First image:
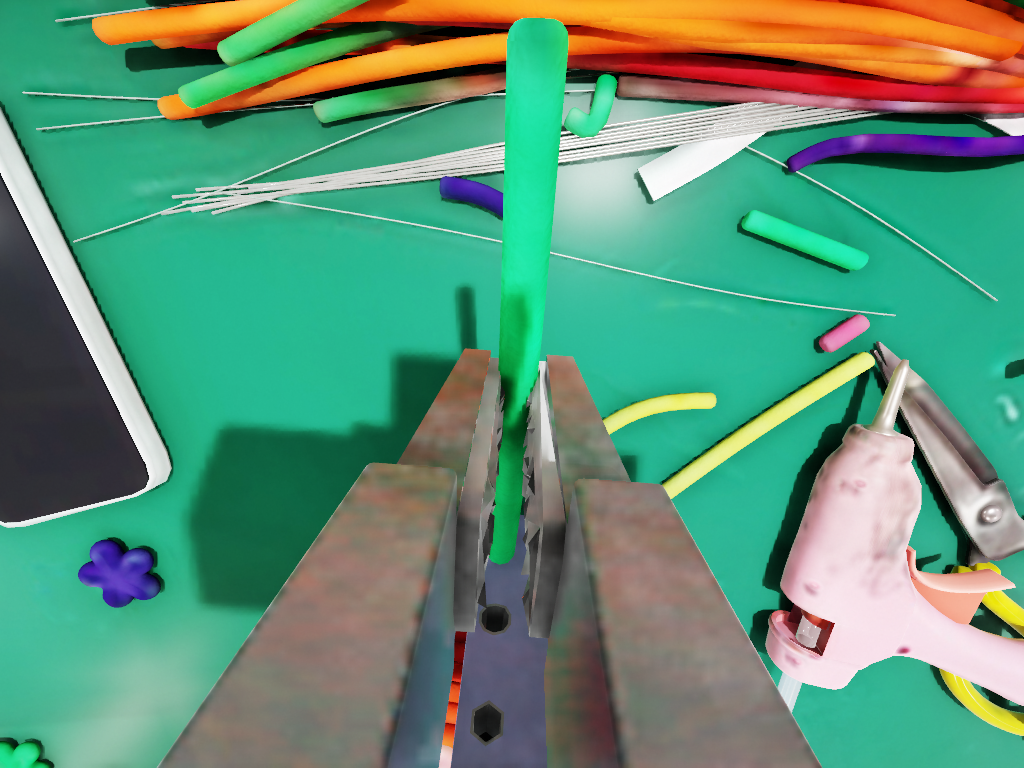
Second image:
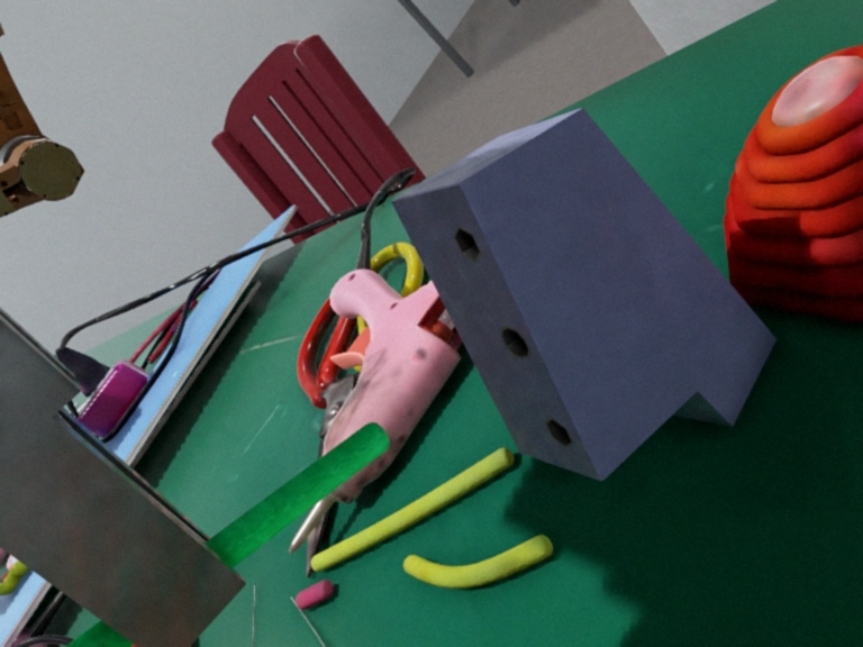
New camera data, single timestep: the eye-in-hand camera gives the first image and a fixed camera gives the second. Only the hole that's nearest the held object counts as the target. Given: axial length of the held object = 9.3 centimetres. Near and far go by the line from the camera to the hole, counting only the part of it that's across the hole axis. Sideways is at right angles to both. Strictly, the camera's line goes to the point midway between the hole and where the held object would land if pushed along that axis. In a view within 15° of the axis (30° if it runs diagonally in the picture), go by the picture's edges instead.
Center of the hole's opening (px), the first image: (495, 618)
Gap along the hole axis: 34 mm
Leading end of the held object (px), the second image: (383, 431)
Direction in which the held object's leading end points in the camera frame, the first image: [-0.06, 0.80, 0.59]
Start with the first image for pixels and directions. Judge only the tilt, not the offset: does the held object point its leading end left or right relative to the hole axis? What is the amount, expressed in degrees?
Right, 1°
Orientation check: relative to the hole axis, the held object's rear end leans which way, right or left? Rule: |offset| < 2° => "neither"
neither
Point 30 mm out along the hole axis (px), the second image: (405, 426)
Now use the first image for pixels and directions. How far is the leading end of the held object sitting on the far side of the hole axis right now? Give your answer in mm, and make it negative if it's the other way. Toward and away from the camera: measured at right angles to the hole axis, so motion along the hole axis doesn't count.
-2
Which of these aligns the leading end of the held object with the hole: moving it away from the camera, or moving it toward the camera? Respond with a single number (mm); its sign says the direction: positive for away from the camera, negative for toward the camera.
2
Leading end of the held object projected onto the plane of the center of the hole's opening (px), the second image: (511, 334)
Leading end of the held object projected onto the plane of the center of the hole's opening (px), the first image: (493, 626)
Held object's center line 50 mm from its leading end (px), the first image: (513, 373)
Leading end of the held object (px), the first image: (500, 554)
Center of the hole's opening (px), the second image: (515, 343)
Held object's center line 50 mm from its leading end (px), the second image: (140, 616)
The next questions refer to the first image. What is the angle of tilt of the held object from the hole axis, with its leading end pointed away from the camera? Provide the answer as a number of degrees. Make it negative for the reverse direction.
0
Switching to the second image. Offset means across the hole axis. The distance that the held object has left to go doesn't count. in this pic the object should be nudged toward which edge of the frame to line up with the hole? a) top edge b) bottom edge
b
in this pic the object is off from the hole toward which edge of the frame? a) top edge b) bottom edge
a
